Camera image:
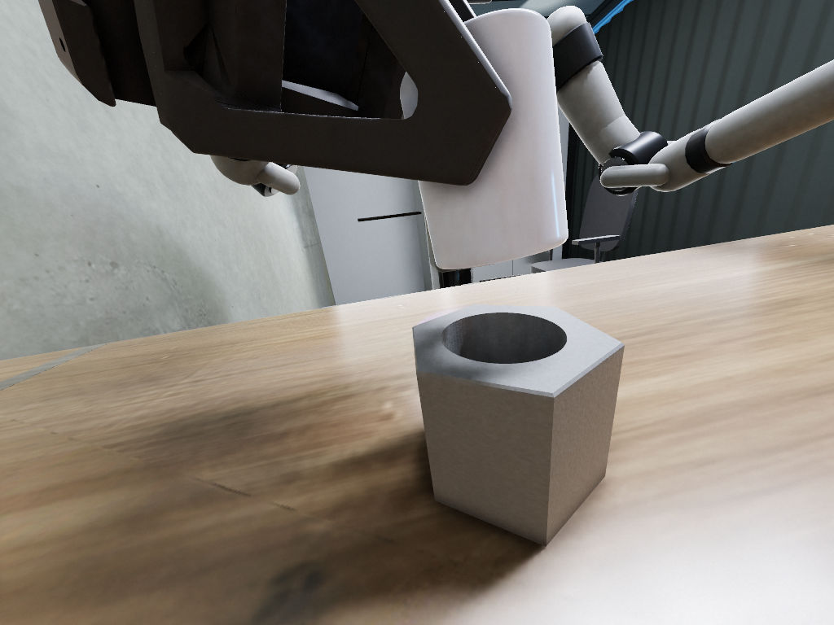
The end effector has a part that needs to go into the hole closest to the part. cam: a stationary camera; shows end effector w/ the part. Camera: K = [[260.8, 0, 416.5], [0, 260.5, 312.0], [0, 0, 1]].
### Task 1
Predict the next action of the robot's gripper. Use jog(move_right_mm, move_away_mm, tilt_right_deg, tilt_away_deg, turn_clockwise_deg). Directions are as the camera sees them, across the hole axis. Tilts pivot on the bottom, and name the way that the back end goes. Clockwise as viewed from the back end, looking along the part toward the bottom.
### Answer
jog(0.0, 0.2, 7, -2, 0)
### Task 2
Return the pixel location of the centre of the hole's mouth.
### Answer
(499, 332)
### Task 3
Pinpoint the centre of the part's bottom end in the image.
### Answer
(497, 255)
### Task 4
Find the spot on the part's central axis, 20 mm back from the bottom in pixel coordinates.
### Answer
(485, 175)
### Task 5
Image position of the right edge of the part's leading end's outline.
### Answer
(566, 241)
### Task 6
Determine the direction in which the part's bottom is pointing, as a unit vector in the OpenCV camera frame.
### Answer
[0.23, 0.94, 0.25]
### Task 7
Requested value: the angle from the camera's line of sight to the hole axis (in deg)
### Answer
65°
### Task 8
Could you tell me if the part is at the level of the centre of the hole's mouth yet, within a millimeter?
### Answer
No
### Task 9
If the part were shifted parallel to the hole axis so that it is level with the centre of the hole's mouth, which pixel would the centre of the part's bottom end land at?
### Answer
(499, 333)
